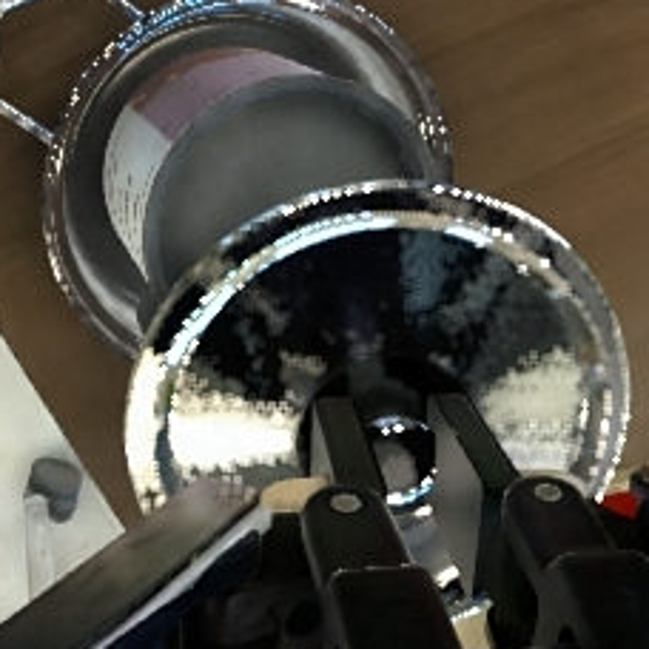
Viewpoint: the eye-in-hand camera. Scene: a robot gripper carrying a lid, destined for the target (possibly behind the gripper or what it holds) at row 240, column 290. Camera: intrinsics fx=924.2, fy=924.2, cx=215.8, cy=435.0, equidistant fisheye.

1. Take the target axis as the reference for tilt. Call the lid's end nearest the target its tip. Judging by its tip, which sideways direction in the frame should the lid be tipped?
Left

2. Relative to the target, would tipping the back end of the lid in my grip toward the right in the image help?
Yes

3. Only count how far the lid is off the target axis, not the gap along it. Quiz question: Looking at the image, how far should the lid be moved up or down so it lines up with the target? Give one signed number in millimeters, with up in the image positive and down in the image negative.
+28.7 mm

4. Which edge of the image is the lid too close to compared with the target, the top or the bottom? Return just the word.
bottom

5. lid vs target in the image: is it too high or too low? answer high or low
low

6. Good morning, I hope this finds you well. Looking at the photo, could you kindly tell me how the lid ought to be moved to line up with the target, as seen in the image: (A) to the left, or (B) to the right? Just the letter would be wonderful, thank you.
A

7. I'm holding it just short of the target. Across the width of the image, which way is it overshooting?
To the right.
